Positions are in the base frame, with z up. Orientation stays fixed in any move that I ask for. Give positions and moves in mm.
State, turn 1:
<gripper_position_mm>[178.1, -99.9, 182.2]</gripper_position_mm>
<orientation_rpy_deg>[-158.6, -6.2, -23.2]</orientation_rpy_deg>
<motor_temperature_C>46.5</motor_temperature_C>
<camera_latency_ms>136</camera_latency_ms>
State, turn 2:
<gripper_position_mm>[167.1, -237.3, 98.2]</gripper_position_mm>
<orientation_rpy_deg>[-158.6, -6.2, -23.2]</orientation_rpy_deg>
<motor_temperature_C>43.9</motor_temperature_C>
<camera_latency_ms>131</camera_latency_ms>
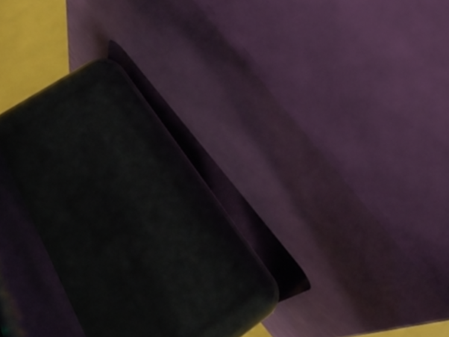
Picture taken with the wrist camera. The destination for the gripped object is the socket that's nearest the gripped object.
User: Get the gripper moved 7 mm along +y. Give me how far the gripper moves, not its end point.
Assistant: [0.0, 7.0, 0.0]
